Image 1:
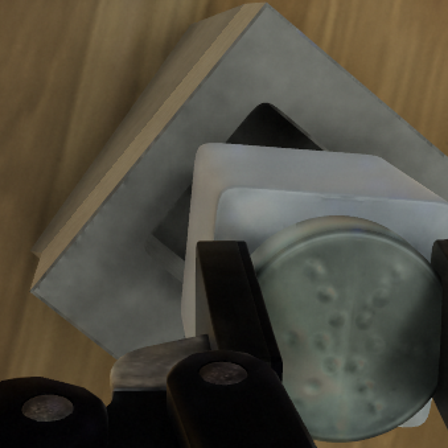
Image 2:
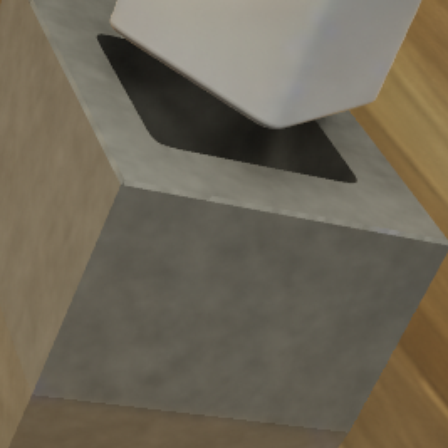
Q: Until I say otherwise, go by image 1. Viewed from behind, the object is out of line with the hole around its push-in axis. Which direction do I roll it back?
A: Clockwise
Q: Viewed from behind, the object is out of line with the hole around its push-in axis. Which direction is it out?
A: Counterclockwise
